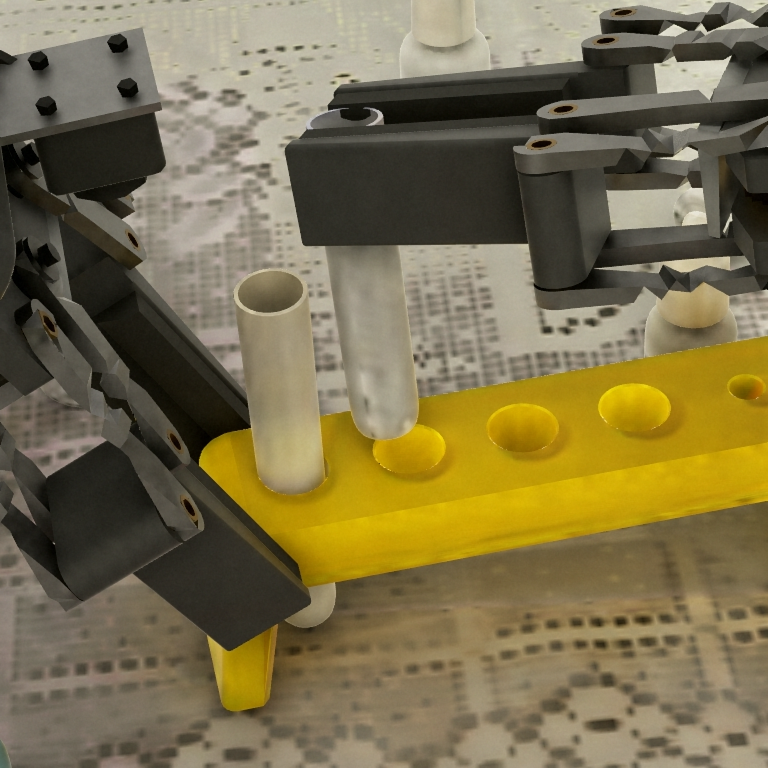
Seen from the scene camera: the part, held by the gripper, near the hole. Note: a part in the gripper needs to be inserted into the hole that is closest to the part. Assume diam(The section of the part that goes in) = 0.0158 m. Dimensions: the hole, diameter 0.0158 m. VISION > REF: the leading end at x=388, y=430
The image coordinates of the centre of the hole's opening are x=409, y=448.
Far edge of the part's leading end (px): x=388, y=418
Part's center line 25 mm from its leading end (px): x=374, y=332
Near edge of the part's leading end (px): x=388, y=443
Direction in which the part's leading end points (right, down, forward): [0.13, 0.90, 0.42]
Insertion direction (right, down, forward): [0.05, 0.75, 0.66]
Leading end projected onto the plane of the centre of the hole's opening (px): x=389, y=446
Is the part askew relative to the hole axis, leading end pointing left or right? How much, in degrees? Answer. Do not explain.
4.0° right
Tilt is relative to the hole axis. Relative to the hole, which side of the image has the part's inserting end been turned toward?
Right
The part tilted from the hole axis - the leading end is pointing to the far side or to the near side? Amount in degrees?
16.3° to the near side
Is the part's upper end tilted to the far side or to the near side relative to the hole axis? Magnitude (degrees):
16.3° to the far side
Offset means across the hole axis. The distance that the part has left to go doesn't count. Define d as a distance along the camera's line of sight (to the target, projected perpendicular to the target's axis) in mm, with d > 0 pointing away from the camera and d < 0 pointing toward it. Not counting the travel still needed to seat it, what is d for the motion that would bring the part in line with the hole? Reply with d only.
-0.9
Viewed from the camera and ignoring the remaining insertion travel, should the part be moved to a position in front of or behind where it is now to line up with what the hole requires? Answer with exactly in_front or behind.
in_front
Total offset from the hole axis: 4.7 mm
